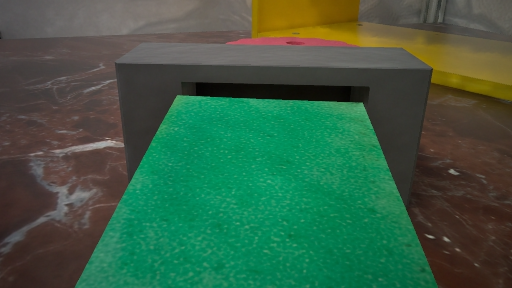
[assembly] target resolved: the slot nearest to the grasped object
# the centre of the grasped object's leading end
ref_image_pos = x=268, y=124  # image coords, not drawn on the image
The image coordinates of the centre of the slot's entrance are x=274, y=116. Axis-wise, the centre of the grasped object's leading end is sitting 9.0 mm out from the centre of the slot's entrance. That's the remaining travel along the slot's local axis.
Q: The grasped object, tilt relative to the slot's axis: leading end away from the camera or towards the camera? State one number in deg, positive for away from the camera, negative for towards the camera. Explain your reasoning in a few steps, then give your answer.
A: If it were straight, the grasped object would be seen about 21° from end-on
It's seen about 27° from end-on
Its tail end leans 27 - 21 = 6° away from the camera, so its leading end points towards the camera
So: -6

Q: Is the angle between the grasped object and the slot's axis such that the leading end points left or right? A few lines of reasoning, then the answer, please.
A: Leading end at x=268, y=124
50 mm back along its center line: x=264, y=204
If it were straight, that would be at x=269, y=188
The difference has a component of 5.2 px left
At about 3.61 px/mm, that's 5.2 / 3.61 = 1.4 mm
Its tail end leans asin(1.4 / 50) = 2° that way, so its leading end points right
So: Right

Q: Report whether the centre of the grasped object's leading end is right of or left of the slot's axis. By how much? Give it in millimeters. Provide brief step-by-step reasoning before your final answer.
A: Leading end at x=268, y=124, slot at x=274, y=116
Gap along the axis ≈ 9.0 mm
Pushed straight in, it lands at x=268, y=116
Its miss has a component of 5.9 px left
Scale that way ≈ 2.5 px/mm
Offset = 5.9 / 2.5 = 2.4 mm
So: Left, 2.4 mm
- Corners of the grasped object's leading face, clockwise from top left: x=177, y=94, x=362, y=101, x=355, y=152, x=181, y=144
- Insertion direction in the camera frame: [0.02, -0.39, 0.92]
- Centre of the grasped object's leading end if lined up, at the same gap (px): x=274, y=124
